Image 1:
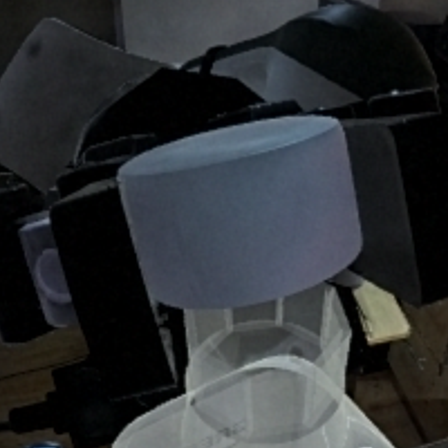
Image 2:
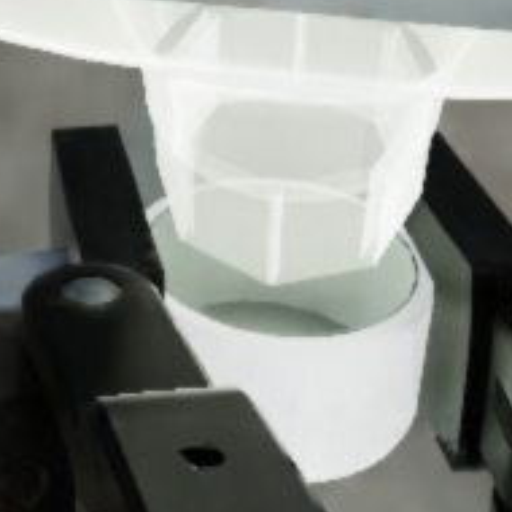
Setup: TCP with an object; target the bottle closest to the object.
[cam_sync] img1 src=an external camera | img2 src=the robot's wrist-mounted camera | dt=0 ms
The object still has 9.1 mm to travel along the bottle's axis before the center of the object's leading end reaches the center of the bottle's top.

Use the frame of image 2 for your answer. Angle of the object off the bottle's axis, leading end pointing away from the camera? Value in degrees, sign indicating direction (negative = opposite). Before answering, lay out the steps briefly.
Leading end at (278, 254)
10 mm back along its center line: (270, 336)
If it were straight, that would be at (275, 308)
The difference has a component of 31.6 px closer to the camera
At about 8.27 px/mm, that's 31.6 / 8.27 = 3.8 mm
Its tail end leans asin(3.8 / 10) = 22° that way, so its leading end points farther from the camera
Answer: 22
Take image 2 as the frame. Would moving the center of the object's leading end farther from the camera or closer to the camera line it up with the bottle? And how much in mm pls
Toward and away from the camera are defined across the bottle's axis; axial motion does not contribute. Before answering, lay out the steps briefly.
Image 2: leading end at (278, 254), bottle at (285, 177)
Image 1: leading end at (253, 258), bottle at (265, 317)
Let g be the gap along the axis, d the offset away from image 2's camera, and s the offset to the right in image 2
s ≈ -0.3 mm
In image 2 it looks 7.8 mm out along the axis: 0.61 g - 0.8 d = 7.8
In image 1 it looks -1.6 mm across the axis (right is positive): 0.49 d + 0.87 s = -1.6
Solving: g = 9.2 mm, d = -2.7 mm
Answer: farther, 2.7 mm
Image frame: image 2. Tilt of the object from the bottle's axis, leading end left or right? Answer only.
right
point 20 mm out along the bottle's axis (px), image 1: (266, 202)
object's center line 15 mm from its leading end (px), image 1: (229, 153)
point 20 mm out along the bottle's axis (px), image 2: (278, 290)
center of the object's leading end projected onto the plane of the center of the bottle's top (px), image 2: (281, 201)
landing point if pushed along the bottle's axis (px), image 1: (254, 305)
